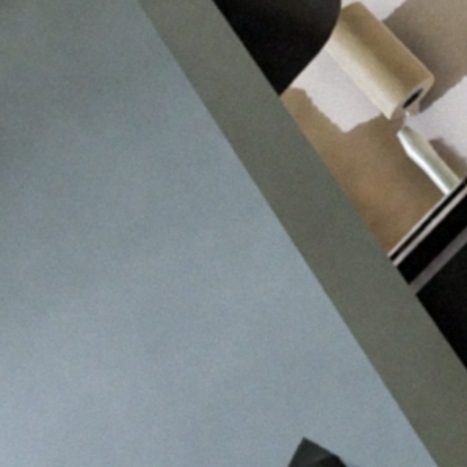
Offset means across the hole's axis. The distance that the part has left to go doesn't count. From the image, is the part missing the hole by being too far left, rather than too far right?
Yes

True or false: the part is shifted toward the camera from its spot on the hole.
False

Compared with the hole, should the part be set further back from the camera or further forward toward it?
Further forward
